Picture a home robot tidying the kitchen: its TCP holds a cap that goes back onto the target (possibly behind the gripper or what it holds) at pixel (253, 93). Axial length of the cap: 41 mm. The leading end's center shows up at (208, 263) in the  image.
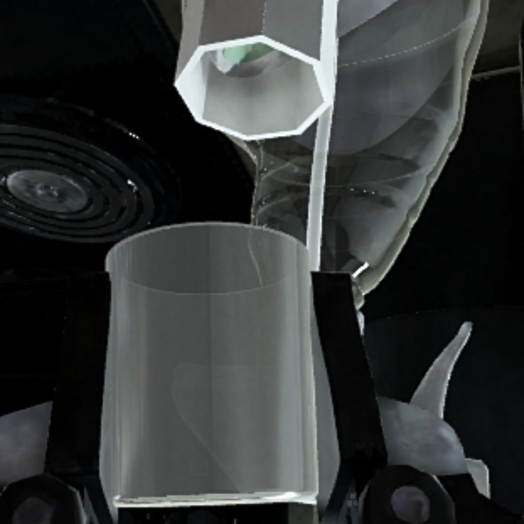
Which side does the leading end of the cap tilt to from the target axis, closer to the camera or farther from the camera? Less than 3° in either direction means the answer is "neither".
Closer
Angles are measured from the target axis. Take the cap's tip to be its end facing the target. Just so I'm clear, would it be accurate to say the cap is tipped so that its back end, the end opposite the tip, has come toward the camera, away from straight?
No
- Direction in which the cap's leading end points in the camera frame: [-0.04, -0.96, 0.28]
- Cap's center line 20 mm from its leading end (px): (211, 374)
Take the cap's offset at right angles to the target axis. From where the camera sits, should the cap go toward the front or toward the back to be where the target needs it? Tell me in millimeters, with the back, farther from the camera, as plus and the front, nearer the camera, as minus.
-4.1 mm
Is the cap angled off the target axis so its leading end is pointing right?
No
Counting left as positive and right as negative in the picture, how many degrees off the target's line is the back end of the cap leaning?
-8°
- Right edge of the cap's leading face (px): (308, 262)
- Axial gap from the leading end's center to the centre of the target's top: 34.5 mm
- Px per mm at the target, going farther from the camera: 3.5
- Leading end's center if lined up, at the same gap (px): (236, 257)
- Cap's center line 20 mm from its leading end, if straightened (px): (195, 372)
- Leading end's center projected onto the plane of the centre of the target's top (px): (227, 104)
